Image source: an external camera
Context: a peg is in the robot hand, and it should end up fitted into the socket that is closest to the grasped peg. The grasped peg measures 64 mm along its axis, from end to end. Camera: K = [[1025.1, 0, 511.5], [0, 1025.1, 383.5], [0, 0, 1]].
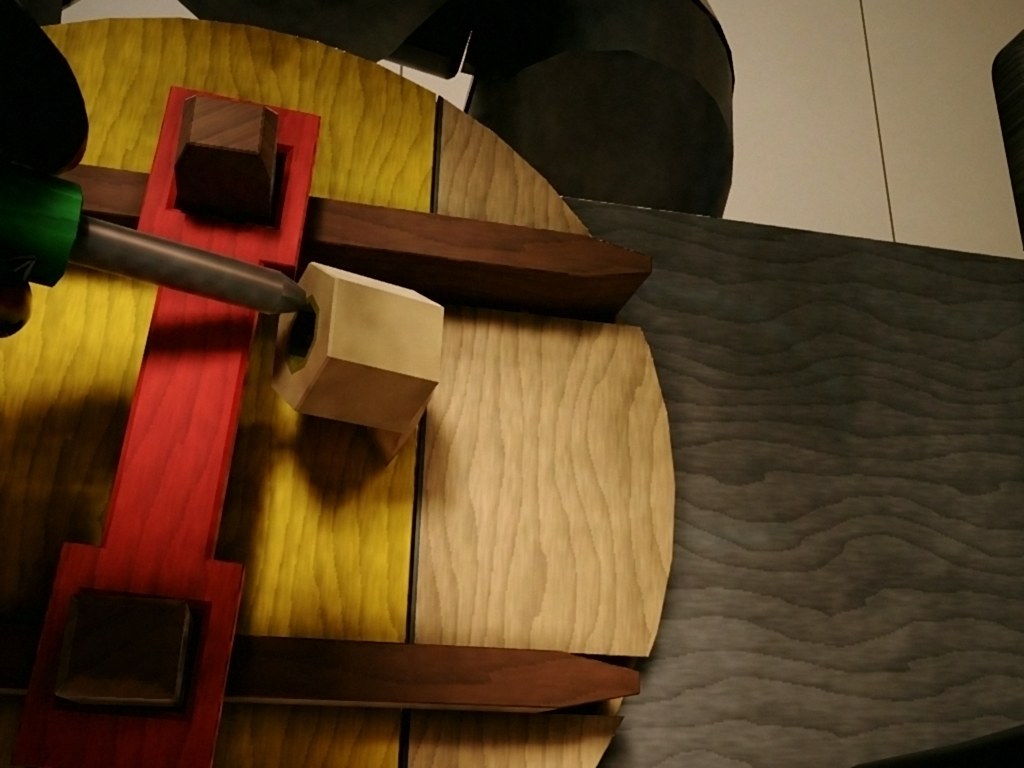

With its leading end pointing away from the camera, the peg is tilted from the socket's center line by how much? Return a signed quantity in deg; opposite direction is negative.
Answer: +1
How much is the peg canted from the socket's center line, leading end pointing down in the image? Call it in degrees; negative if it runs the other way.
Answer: +1
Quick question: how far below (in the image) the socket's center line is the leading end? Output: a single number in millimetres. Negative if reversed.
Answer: -5.7
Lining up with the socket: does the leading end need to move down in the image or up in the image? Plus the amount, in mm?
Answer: Down, 5.7 mm
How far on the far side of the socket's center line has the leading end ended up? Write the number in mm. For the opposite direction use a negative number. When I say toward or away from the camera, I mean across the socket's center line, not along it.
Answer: -0.6
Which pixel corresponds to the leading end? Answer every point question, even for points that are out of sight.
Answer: (301,300)
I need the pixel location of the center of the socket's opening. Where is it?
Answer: (301,334)
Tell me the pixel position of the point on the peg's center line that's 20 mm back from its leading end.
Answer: (187,269)
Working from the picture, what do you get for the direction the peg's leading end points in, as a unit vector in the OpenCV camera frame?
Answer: [0.81, 0.21, 0.55]
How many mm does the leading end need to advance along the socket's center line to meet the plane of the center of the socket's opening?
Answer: 1.7 mm
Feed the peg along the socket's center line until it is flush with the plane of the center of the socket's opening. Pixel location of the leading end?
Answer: (310,302)
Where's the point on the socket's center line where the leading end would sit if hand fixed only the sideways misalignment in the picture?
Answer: (292,332)
